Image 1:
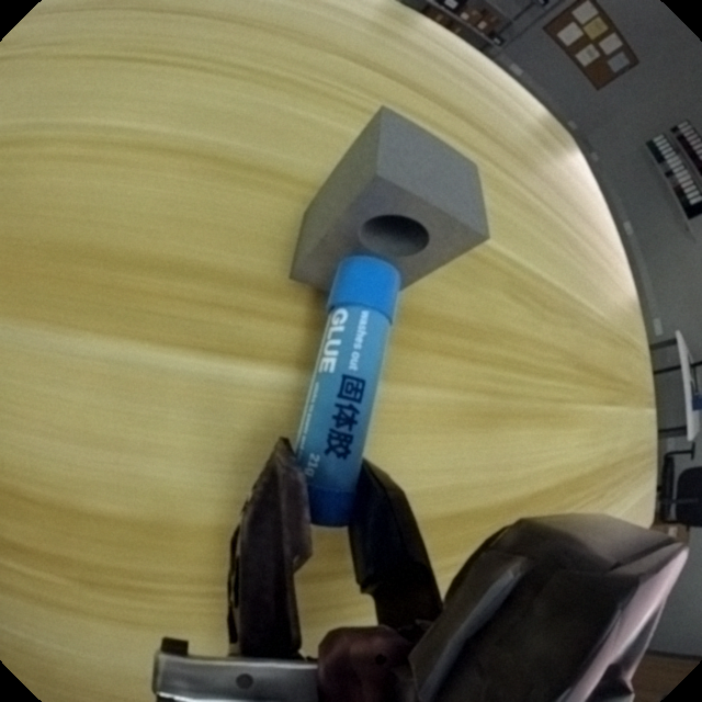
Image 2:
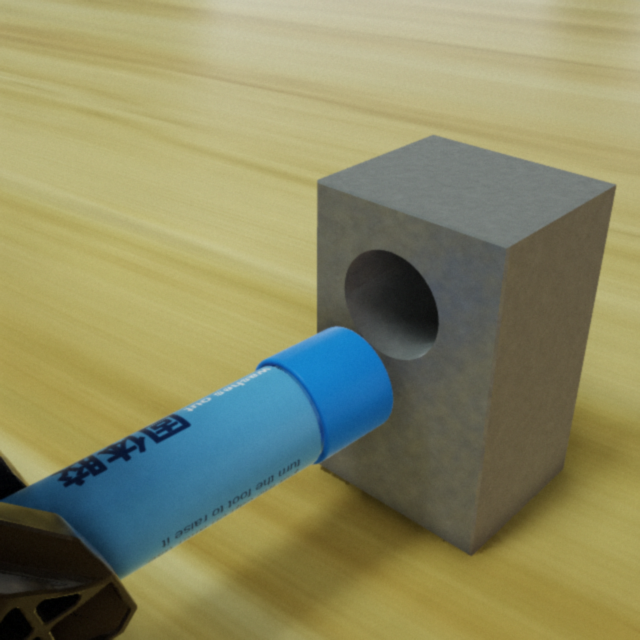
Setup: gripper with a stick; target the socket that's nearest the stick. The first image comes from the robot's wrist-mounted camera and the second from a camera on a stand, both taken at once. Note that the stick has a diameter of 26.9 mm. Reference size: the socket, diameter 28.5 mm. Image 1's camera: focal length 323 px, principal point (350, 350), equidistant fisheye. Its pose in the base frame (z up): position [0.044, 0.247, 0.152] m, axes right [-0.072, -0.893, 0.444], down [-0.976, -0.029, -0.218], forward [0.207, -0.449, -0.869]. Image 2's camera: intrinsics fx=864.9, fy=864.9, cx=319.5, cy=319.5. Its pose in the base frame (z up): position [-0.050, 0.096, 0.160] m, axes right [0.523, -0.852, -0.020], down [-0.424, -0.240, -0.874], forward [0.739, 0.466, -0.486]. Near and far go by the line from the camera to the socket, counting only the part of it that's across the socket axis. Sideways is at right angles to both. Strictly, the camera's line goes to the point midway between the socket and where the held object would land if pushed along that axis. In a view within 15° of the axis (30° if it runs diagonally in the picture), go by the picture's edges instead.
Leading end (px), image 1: (369, 274)
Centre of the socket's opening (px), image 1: (394, 237)
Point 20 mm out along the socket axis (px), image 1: (391, 280)
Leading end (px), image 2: (355, 375)
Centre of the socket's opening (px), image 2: (389, 305)
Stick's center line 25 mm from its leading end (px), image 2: (273, 421)
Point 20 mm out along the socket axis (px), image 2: (333, 337)
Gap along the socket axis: 10.6 mm
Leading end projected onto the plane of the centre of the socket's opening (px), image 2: (383, 358)
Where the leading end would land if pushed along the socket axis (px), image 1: (371, 253)
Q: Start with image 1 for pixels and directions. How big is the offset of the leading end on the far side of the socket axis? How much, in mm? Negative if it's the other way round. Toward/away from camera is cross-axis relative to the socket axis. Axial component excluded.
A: 12.6
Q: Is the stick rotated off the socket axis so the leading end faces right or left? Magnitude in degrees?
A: 7° right
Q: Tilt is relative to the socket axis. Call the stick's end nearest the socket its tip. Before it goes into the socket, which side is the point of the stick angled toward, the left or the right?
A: It's angled toward the right.
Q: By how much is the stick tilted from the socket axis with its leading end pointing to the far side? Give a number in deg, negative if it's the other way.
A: 1
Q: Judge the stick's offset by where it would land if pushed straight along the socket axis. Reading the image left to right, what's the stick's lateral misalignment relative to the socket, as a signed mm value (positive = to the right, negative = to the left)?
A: -8.9 mm
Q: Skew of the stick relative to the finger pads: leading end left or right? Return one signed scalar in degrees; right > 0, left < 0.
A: -1
